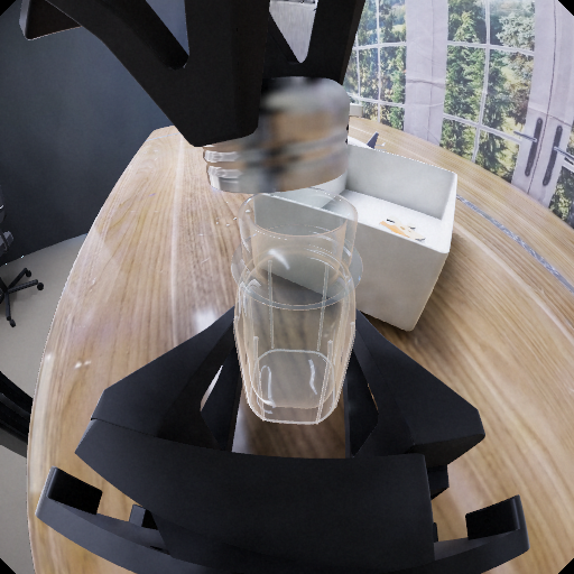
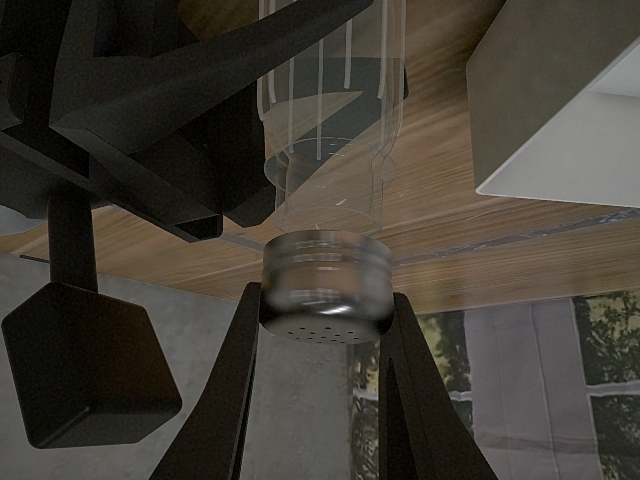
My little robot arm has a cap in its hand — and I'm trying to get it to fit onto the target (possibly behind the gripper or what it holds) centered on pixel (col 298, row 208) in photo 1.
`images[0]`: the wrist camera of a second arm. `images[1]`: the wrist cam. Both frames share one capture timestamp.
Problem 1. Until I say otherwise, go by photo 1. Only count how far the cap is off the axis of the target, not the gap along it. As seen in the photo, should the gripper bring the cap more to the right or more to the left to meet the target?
It should bring it more to the right.

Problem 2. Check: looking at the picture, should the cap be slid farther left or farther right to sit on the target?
Farther right

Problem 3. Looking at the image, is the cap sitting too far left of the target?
Yes

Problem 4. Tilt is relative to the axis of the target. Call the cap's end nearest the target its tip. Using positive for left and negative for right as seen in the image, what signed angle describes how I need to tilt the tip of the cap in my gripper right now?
5°

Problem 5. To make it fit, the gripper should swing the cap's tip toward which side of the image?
Left

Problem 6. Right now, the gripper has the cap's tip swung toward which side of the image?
Right

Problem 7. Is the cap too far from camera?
Yes

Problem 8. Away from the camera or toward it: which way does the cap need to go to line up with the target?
toward
